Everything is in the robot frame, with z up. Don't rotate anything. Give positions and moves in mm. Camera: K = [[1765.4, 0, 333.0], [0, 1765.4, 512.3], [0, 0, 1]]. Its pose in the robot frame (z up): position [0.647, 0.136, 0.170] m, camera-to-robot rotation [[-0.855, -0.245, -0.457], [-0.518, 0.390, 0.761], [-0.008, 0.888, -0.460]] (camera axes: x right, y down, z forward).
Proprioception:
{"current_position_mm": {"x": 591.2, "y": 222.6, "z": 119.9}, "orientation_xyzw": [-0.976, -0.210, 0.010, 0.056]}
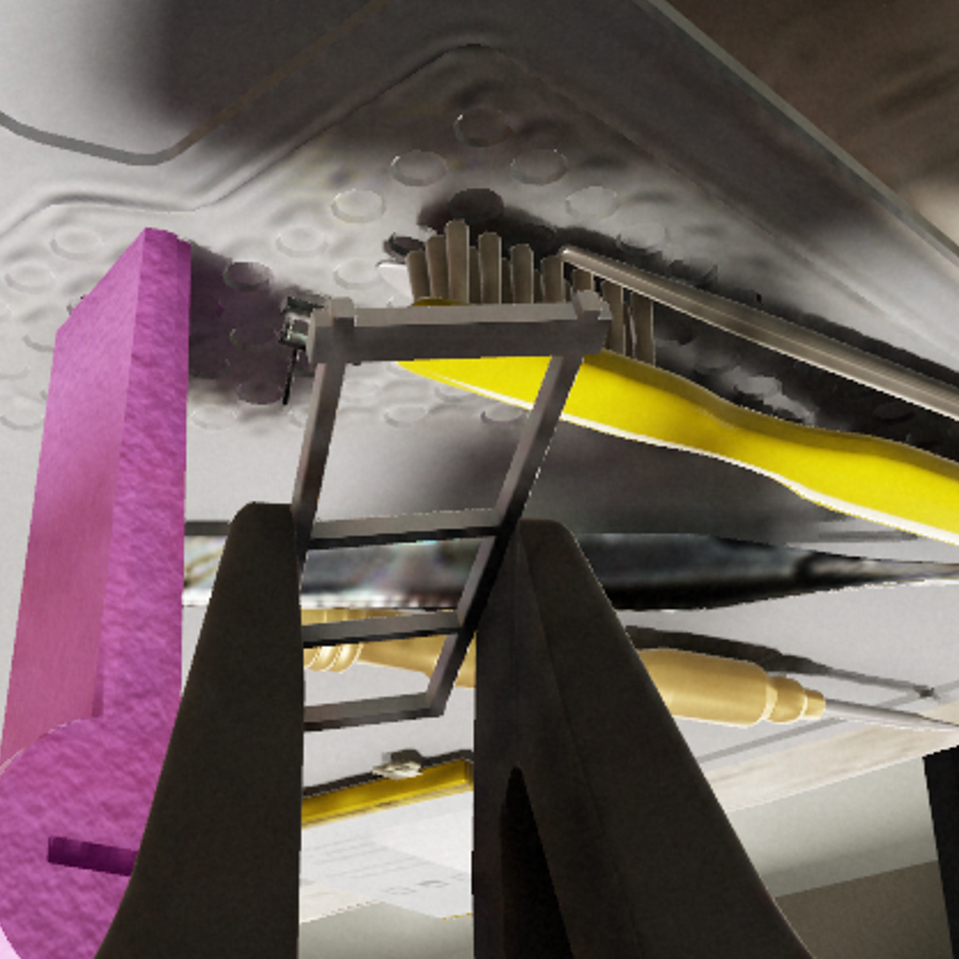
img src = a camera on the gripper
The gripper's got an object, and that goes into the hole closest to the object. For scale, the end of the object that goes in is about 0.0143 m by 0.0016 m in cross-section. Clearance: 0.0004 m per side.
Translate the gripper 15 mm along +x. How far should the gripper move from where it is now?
{"x": 15.0, "y": 0.0, "z": 0.0}
